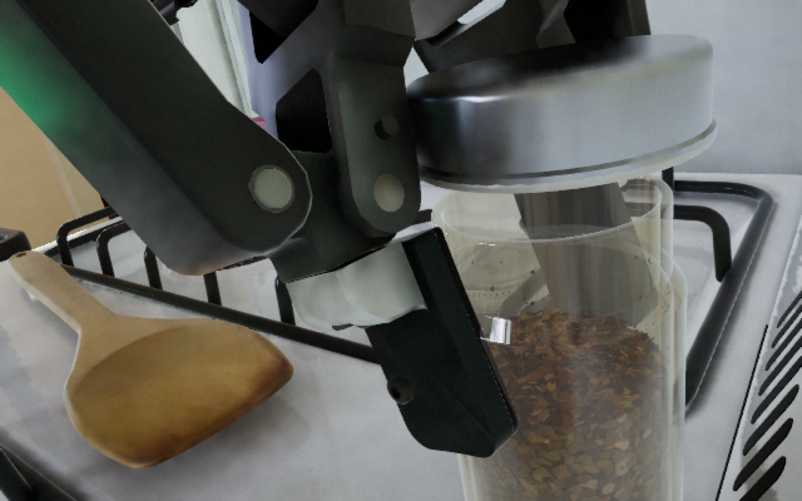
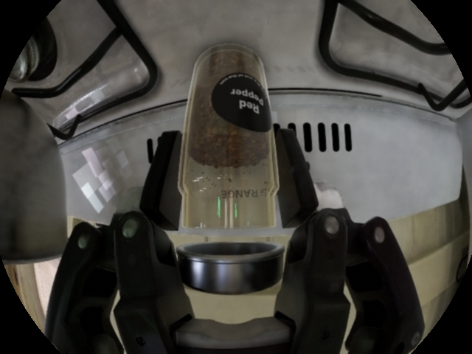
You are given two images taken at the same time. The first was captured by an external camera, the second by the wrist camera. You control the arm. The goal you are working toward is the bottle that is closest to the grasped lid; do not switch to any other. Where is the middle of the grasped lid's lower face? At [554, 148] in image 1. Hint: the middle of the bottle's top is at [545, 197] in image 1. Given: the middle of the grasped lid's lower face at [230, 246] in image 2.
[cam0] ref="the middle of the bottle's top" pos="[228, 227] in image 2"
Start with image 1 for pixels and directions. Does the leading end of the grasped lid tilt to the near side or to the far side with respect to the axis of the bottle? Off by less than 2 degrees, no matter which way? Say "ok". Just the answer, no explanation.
ok
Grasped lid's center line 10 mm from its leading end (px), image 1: [549, 85]
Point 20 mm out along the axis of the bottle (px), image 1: [536, 75]
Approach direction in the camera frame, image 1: [0.17, 0.91, 0.38]
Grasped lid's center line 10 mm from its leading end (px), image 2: [230, 268]
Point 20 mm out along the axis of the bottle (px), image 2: [229, 273]
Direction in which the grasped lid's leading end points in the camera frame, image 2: [-0.02, -0.96, 0.27]
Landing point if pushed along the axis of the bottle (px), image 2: [230, 227]
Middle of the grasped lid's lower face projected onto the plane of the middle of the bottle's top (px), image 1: [557, 198]
